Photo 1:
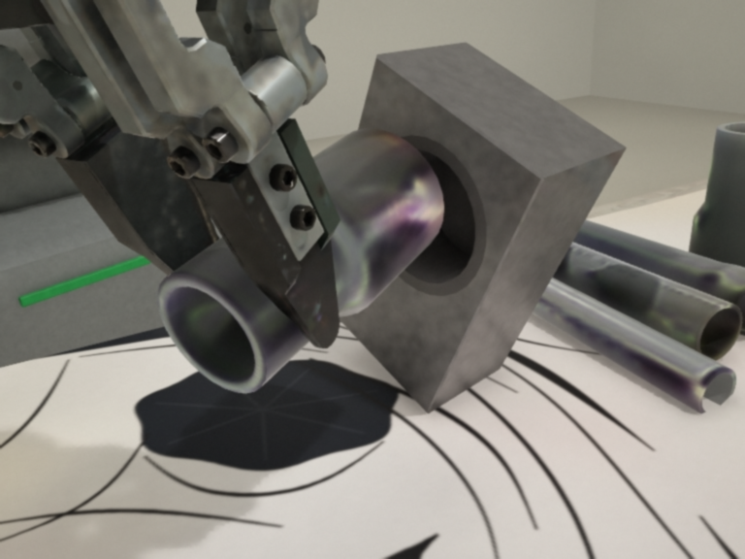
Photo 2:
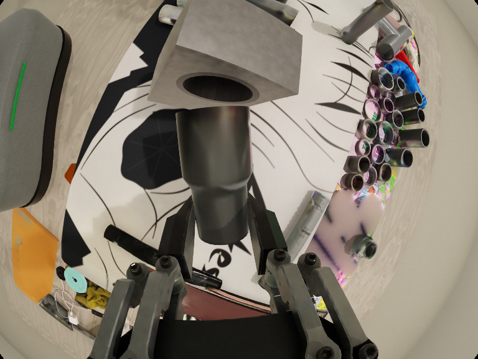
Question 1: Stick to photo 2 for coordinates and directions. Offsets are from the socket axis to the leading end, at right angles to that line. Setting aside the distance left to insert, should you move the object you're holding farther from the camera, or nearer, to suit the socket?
Farther

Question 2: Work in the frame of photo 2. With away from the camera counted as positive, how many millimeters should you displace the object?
12.5 mm

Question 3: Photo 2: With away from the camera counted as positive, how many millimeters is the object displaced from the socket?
-12.5 mm

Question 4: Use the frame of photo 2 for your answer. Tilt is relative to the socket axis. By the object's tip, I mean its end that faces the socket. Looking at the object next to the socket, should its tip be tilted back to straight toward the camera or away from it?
Its tip should be tilted back away from the camera.

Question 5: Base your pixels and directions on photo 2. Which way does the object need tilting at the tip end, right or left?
Right

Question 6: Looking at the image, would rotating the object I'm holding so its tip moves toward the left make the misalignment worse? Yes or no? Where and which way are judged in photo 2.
Yes

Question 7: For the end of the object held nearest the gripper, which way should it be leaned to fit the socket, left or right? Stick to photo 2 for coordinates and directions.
left
